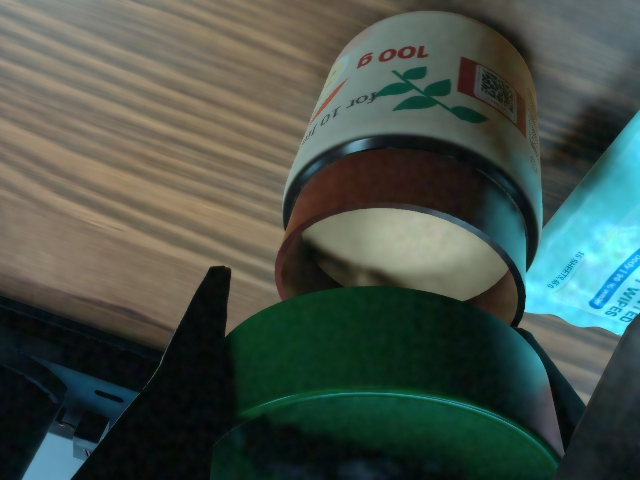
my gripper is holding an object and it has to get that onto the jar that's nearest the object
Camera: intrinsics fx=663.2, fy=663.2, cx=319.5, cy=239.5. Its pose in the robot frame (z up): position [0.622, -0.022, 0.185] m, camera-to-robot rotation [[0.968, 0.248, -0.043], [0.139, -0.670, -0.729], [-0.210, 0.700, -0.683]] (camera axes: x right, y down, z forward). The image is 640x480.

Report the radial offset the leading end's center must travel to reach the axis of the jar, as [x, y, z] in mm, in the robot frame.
[1.0, -4.6, 0.0]
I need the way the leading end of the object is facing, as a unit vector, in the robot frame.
[-0.13, -0.11, -0.98]
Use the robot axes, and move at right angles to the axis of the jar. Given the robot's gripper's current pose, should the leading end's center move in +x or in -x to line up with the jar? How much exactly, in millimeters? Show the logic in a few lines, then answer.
Move right ≈ 0.5 mm, along [0.99, 0.11, 0.00]
Move away from the camera ≈ 4.6 mm, along [0.11, -0.99, 0.00]
x: 0.5 × 0.99 + 4.6 × 0.11 = 1.0 mm
So: +x, 1.0 mm
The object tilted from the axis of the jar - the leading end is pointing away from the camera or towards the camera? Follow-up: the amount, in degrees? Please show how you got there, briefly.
If it were straight, the object would be seen about 60° from end-on
It's seen about 54° from end-on
Its tail end leans 60 - 54 = 6° towards the camera, so its leading end points away from the camera
So: away, 6 degrees
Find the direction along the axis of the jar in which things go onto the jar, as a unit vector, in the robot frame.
[0.00, 0.00, -1.00]
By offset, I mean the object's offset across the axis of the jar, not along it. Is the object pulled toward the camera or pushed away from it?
pulled
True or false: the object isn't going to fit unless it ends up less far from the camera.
False
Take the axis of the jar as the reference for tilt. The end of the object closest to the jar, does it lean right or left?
It leans left.
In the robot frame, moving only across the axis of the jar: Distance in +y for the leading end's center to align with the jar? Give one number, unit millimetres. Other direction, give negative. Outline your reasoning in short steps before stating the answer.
Move right ≈ 0.5 mm, along [0.99, 0.11, 0.00]
Move away from the camera ≈ 4.6 mm, along [0.11, -0.99, 0.00]
y: 0.5 × 0.11 + 4.6 × -0.99 = -4.5 mm
So: -4.5
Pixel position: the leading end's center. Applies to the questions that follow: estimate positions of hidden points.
[373, 407]
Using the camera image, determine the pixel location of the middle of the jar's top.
[395, 295]
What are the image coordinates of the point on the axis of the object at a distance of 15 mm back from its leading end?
[373, 477]
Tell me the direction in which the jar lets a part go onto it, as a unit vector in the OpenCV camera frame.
[0.21, -0.70, 0.68]
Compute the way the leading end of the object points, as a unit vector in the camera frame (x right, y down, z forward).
[0.06, -0.65, 0.76]
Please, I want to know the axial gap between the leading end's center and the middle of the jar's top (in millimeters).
33.1 mm
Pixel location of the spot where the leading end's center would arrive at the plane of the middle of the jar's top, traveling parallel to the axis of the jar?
[395, 282]
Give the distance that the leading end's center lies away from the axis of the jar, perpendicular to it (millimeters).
4.7 mm
